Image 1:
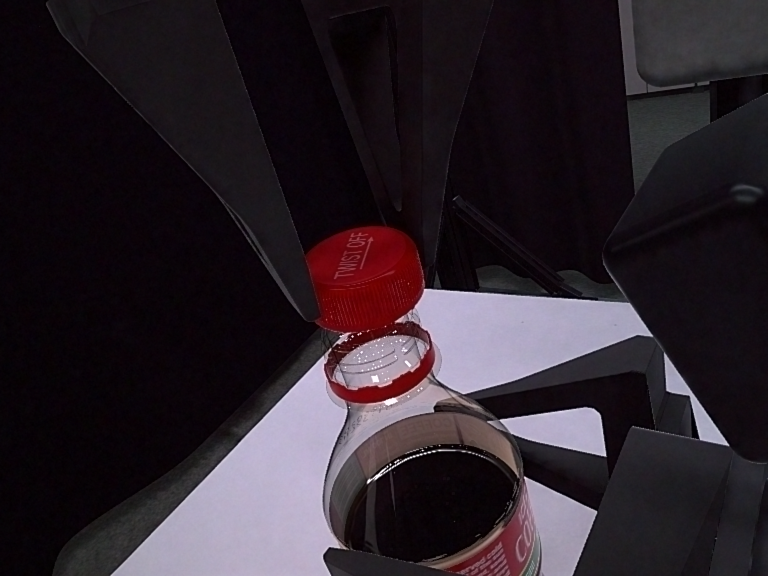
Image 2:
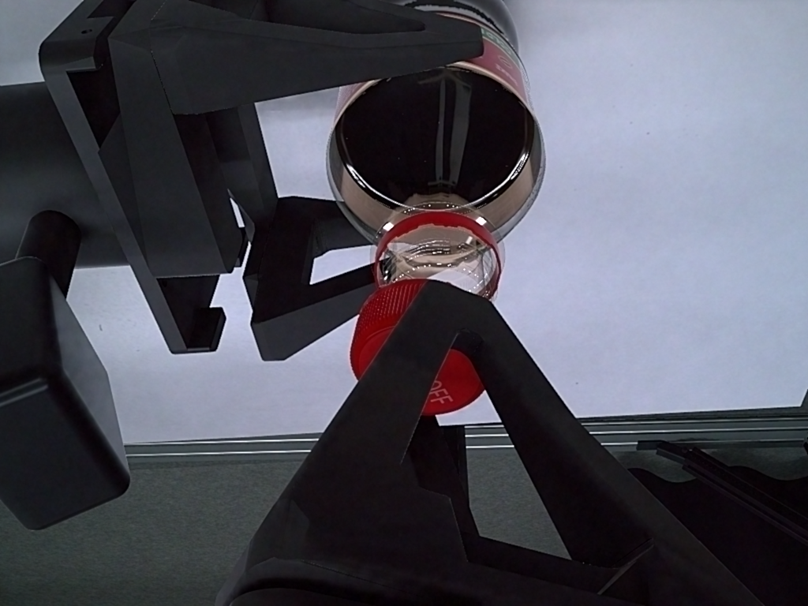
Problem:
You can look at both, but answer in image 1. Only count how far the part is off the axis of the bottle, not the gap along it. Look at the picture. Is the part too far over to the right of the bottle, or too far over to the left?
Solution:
right

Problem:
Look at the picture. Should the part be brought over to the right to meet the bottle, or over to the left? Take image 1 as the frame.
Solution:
left

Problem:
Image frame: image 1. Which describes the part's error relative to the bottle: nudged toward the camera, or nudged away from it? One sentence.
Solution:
It's nudged toward the camera.

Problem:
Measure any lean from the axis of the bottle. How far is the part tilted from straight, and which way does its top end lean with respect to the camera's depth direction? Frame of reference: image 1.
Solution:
7 degrees, top end toward the camera

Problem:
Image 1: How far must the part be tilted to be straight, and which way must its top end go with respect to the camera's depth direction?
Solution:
7 degrees, top end away from the camera

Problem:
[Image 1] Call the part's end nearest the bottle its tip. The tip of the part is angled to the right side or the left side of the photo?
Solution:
It is angled to the left side.
